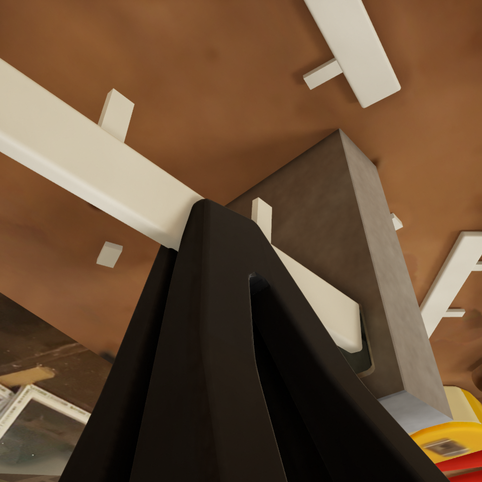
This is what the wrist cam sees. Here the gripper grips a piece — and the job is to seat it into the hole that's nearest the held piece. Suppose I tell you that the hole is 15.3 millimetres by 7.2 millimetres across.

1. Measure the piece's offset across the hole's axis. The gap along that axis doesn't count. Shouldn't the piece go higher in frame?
No

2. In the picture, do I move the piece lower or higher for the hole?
Move it lower in the picture.

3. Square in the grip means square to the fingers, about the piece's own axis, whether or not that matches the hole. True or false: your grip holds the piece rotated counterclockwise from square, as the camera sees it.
False

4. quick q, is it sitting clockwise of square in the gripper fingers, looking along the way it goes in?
yes

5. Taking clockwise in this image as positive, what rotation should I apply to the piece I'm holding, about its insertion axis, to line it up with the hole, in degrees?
-8°
